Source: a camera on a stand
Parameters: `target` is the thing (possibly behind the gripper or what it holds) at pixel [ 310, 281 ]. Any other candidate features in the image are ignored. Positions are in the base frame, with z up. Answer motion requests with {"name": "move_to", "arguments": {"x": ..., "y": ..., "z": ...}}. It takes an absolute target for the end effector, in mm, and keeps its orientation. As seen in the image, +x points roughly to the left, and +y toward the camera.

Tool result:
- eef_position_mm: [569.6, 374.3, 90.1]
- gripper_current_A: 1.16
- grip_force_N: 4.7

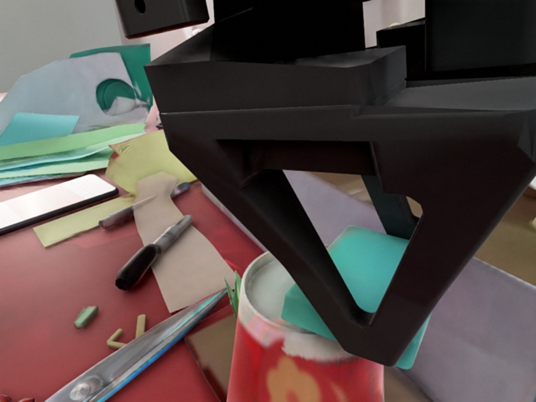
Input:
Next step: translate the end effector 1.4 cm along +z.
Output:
{"name": "move_to", "arguments": {"x": 569.6, "y": 374.3, "z": 104.1}}
